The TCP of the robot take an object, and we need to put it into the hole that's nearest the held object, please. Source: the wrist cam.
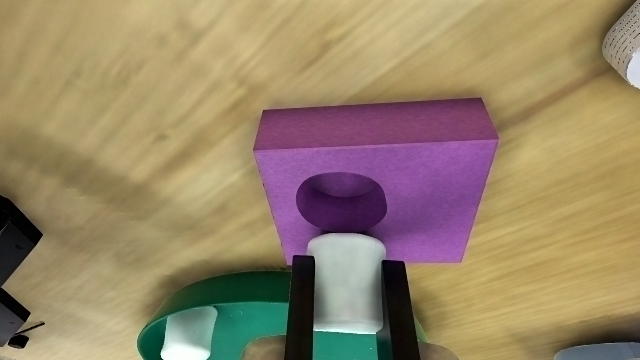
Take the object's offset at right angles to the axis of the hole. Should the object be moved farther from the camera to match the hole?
No

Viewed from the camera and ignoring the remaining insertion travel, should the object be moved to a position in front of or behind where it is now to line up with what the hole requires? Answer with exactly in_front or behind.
in_front

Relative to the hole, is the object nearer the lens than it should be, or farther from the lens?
Farther

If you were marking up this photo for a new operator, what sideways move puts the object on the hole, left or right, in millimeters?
Left, 2.0 mm

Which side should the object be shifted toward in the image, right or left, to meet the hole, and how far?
Left, 2.0 mm

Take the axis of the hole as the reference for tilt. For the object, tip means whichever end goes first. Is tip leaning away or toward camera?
toward
